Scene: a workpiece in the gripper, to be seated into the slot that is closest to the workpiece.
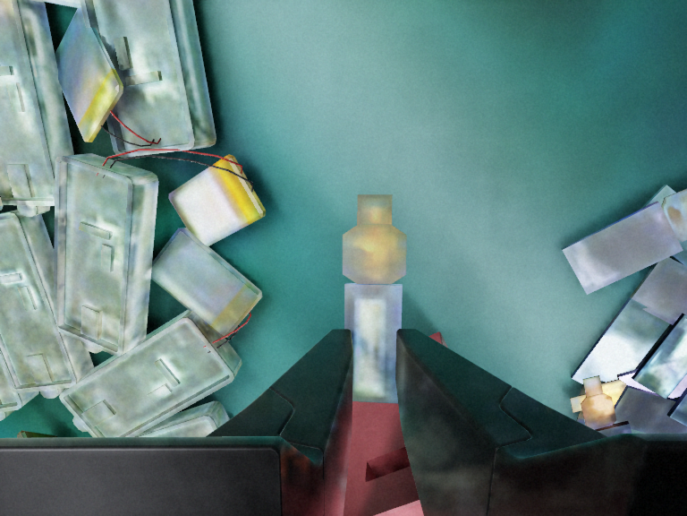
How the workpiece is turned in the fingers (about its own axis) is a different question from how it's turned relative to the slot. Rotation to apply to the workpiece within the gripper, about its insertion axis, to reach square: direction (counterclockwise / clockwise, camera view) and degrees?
counterclockwise, 7°

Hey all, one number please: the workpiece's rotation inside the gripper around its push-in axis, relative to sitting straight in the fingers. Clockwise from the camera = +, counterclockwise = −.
7°

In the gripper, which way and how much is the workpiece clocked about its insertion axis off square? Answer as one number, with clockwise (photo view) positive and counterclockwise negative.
7°

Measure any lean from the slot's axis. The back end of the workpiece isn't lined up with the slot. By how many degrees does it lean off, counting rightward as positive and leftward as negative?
+27°
